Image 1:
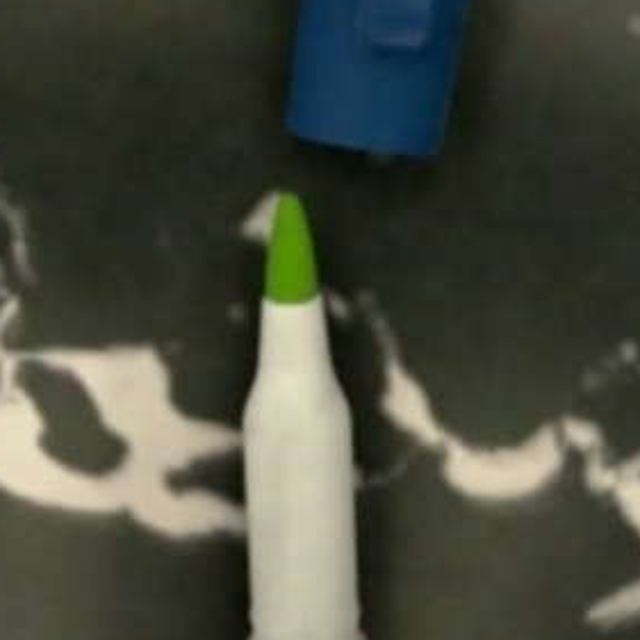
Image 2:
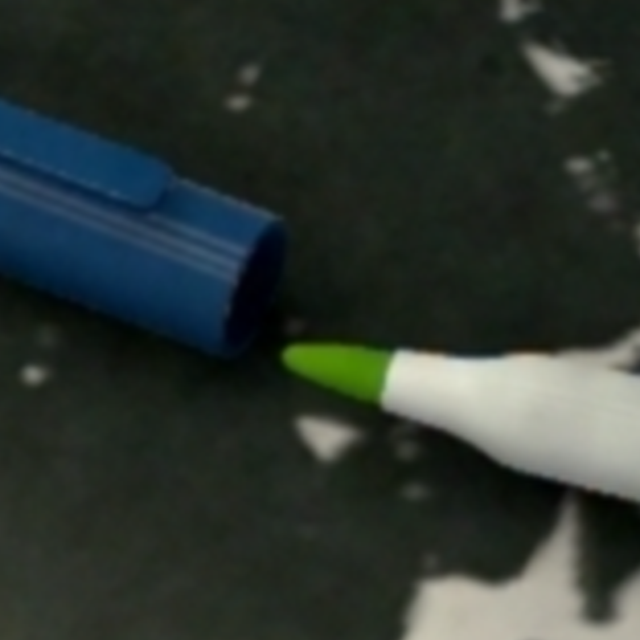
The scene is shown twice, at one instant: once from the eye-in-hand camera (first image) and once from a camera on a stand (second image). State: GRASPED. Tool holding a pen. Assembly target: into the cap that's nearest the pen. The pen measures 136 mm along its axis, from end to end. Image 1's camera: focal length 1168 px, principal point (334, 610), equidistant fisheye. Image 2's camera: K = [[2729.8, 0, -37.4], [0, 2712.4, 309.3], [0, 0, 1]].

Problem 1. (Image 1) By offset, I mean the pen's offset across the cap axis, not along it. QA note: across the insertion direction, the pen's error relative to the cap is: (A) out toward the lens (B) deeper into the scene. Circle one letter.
A
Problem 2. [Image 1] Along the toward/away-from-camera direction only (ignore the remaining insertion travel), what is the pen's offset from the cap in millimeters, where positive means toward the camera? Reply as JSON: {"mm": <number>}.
{"mm": 0.9}
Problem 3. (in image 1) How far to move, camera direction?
0.9 mm away from the camera.
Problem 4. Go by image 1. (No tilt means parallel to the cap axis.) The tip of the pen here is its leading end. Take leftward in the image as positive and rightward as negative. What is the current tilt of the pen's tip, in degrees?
10°
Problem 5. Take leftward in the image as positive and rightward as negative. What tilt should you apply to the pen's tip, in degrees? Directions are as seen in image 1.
-10°
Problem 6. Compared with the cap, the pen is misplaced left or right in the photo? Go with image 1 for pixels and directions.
Left
